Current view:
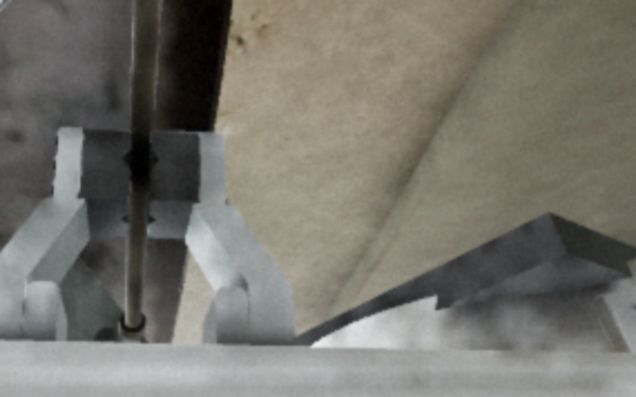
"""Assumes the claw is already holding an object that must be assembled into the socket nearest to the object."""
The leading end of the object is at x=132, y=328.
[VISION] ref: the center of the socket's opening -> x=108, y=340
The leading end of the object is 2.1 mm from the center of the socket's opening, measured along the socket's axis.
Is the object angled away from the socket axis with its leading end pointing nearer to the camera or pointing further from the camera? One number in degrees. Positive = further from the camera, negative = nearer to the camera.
-9

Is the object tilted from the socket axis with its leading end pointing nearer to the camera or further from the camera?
nearer

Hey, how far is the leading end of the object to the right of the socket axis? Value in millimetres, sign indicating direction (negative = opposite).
+6.9

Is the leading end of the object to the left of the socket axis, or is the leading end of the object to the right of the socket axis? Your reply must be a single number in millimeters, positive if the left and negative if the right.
-6.9

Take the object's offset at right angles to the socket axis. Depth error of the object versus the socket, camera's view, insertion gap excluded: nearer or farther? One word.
farther

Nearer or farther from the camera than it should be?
farther

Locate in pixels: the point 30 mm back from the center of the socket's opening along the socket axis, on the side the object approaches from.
x=108, y=300

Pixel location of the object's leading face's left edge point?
x=119, y=327

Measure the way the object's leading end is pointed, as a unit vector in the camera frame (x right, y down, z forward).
[-0.07, 0.62, 0.78]

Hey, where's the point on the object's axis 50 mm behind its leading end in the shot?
x=137, y=221

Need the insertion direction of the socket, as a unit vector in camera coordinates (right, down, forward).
[-0.07, 0.49, 0.87]

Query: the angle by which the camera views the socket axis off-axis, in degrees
20°

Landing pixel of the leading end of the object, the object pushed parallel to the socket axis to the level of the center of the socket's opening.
x=132, y=330

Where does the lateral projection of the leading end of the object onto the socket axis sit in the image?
x=108, y=338
